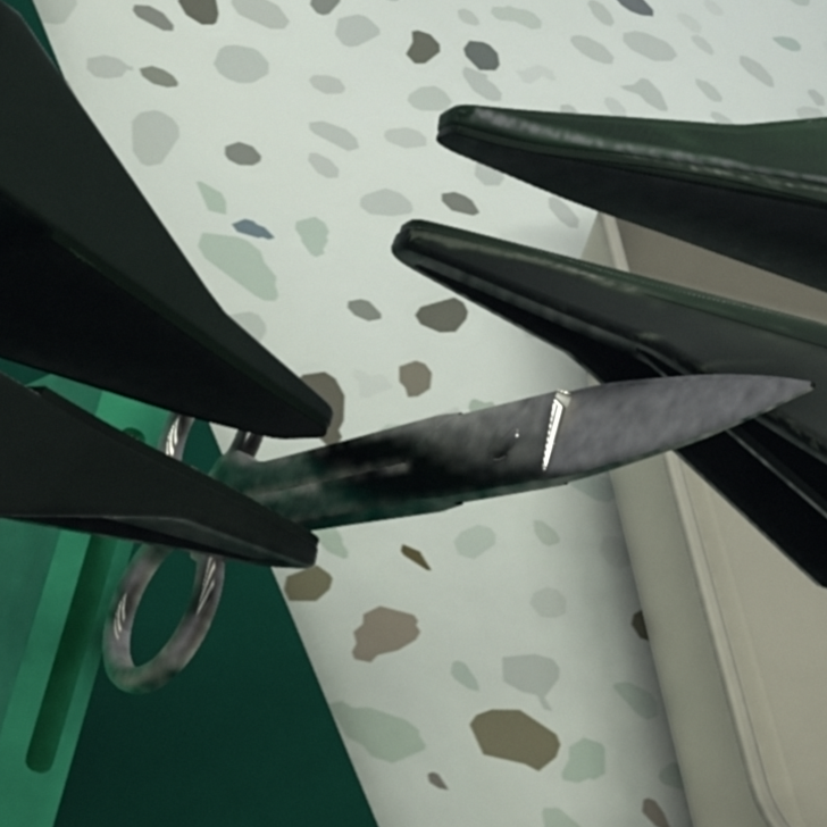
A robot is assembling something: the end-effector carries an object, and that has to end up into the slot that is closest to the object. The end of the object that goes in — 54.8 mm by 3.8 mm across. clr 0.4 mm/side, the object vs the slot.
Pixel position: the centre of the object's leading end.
x=141, y=526
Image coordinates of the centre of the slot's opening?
x=87, y=595
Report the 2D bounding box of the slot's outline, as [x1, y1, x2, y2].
[22, 423, 148, 776]
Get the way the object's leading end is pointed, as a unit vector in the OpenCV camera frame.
[-0.61, 0.15, 0.78]
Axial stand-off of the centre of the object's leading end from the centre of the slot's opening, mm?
5 mm
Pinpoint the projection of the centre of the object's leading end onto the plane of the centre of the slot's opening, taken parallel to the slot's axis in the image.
x=126, y=529
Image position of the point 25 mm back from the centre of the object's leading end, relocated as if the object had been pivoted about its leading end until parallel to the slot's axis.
x=215, y=506
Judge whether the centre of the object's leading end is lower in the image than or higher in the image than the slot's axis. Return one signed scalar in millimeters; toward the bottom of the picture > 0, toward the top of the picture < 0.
-8
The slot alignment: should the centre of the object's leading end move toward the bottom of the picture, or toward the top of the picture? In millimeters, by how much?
Down, 8 mm
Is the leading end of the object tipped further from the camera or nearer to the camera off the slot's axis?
Nearer
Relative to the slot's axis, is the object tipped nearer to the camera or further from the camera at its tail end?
Further
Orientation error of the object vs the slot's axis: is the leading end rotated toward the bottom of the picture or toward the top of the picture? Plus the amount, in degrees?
Up, 1°
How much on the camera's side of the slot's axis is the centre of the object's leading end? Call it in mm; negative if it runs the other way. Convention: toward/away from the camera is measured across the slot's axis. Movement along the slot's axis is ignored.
-9
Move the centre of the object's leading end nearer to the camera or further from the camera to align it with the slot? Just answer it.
Nearer
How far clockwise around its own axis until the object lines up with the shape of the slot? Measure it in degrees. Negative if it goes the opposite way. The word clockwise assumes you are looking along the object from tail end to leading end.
-1
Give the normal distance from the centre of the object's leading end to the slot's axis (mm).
12 mm
